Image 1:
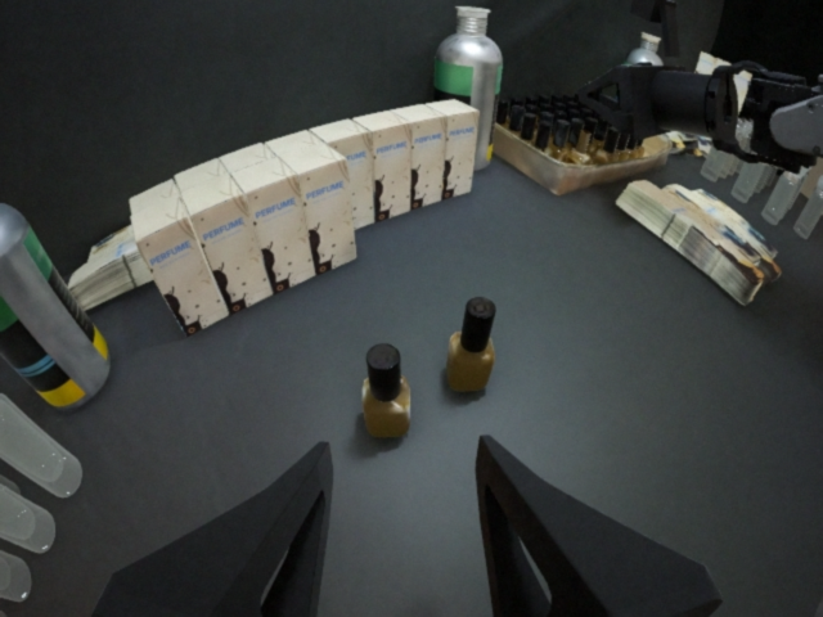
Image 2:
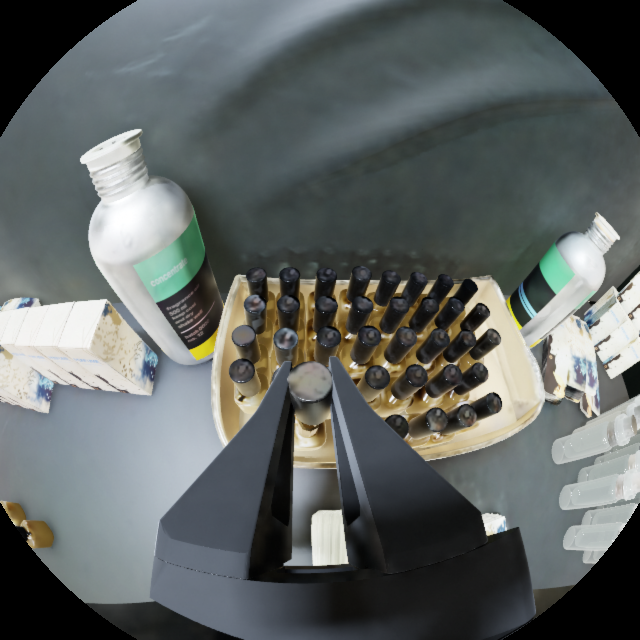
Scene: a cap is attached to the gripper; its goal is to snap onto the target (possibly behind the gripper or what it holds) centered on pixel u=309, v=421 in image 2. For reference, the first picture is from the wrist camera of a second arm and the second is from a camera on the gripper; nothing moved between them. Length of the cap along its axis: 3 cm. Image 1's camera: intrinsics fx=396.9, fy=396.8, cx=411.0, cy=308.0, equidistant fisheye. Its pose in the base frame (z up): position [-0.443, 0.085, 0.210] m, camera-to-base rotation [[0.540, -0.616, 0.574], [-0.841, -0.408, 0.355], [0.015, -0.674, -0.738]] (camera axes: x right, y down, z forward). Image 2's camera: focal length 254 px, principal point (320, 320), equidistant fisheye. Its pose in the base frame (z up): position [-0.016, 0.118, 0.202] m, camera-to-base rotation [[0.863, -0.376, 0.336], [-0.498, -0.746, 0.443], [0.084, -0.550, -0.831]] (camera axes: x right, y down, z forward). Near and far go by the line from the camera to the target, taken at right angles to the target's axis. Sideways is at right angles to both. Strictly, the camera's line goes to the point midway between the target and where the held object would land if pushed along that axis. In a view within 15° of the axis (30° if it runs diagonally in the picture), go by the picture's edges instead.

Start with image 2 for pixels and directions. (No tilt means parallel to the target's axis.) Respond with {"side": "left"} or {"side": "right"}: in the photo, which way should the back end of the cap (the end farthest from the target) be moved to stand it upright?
{"side": "right"}
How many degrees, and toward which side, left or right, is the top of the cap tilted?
5 degrees, left
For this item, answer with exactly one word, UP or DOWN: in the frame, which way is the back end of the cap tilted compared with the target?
UP
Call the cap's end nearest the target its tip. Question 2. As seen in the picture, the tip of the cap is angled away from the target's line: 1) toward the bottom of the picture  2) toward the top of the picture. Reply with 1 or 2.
1
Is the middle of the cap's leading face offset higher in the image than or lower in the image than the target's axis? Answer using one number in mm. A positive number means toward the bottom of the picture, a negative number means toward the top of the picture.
-0.1
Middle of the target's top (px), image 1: (585, 131)
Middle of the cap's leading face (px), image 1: (591, 108)
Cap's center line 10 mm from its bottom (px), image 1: (592, 99)
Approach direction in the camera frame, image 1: [-0.02, 0.67, 0.74]
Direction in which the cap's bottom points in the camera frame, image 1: [0.10, 0.70, 0.71]
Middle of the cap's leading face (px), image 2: (312, 408)
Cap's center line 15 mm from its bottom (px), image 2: (311, 396)
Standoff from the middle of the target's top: 29.4 mm
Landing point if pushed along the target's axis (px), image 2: (309, 420)
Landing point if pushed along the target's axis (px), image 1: (585, 131)
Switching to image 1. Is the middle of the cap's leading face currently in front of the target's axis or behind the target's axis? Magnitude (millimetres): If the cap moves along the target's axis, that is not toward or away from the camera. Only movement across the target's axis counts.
0.0 mm
